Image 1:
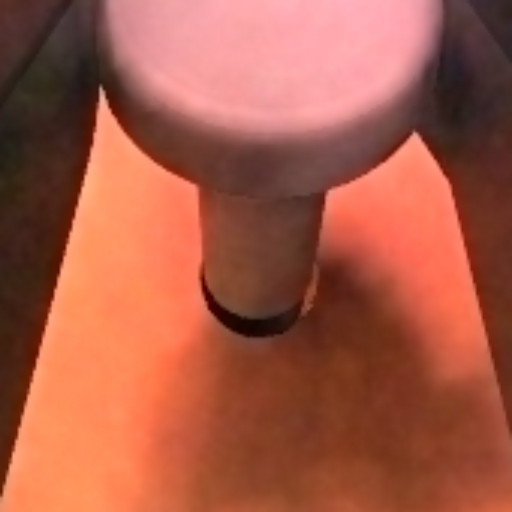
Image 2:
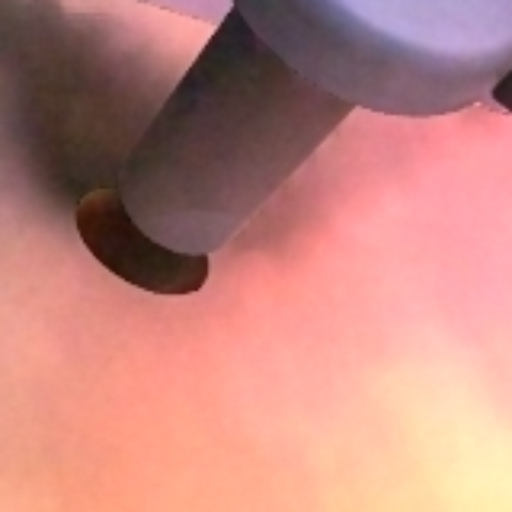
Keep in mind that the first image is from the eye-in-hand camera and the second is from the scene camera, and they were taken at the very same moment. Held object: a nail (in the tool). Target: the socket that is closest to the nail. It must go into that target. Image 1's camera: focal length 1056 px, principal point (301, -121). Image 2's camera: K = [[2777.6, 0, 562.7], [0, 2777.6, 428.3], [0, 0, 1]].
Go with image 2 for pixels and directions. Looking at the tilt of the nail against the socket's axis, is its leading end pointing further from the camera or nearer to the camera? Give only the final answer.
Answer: Further
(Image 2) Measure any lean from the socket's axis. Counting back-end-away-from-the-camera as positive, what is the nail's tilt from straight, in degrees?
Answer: -17 degrees
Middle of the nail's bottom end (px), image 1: (258, 265)
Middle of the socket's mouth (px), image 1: (259, 273)
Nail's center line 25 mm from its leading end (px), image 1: (263, 159)
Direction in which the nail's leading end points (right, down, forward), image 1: [-0.05, 0.73, 0.69]
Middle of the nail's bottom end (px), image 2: (179, 198)
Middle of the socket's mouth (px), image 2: (143, 240)
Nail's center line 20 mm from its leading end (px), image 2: (257, 101)
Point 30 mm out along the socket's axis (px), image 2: (273, 38)
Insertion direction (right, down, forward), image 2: [-0.53, 0.65, 0.55]
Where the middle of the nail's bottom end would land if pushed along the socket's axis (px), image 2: (149, 244)
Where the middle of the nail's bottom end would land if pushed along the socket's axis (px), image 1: (253, 274)
